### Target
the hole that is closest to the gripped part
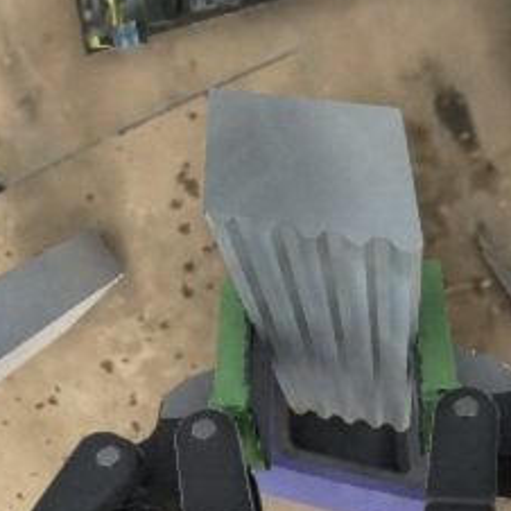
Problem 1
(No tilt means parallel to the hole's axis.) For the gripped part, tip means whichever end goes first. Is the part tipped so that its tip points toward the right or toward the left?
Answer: Its tip points toward the right.
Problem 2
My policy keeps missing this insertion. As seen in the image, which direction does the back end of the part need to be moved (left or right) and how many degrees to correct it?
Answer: Right, 7 degrees
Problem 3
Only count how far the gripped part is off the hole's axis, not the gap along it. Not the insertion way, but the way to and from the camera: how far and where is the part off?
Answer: 9 mm too far from the camera
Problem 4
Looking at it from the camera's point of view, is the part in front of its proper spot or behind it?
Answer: behind
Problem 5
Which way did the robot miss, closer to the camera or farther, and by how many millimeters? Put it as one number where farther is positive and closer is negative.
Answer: +9 mm
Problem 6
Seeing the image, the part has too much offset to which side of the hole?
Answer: The left
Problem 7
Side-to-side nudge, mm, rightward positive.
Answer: 3 mm
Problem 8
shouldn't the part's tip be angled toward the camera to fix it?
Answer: yes
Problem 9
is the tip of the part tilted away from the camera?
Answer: yes
